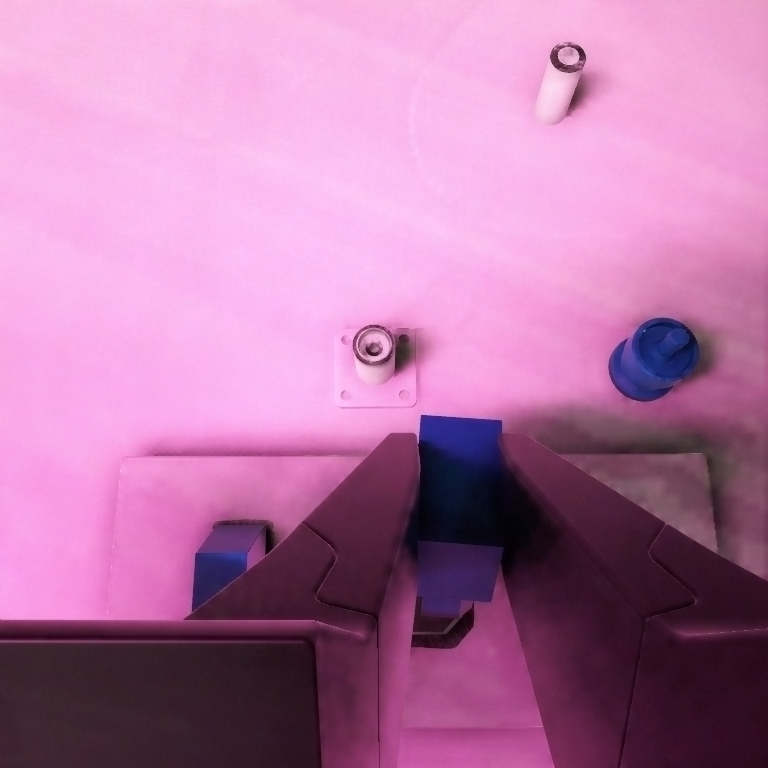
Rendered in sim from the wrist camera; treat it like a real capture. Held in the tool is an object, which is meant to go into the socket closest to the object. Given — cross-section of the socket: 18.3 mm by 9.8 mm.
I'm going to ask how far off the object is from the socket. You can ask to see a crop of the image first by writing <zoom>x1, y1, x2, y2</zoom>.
<zoom>320, 410, 590, 680</zoom>
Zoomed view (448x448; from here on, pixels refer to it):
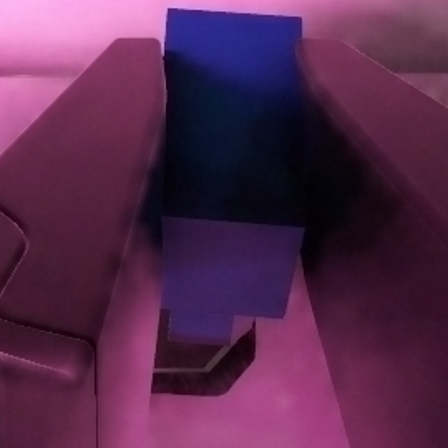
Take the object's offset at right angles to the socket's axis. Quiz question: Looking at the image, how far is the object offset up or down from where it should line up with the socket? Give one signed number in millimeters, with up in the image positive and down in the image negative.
+2.2 mm
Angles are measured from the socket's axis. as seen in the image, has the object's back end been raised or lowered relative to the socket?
it's been raised.
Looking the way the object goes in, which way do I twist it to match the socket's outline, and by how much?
Counterclockwise, 5°
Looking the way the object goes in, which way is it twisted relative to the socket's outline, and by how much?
Clockwise, 5°
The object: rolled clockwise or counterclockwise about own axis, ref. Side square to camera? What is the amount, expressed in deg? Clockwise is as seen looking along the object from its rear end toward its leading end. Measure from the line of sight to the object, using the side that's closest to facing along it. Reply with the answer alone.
4° counterclockwise
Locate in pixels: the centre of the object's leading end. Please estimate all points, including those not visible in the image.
(212, 265)
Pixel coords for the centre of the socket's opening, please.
(192, 288)
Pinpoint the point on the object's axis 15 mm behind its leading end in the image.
(222, 184)
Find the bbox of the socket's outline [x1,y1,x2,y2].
[149, 206, 236, 373]
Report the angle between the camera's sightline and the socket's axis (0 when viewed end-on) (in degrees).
3
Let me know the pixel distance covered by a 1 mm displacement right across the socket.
8.8
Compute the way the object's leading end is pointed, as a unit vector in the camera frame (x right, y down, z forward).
[0.01, 0.67, 0.74]
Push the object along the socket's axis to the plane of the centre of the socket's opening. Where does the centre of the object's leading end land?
(200, 268)
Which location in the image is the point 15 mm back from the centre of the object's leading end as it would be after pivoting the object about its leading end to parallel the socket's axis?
(226, 261)
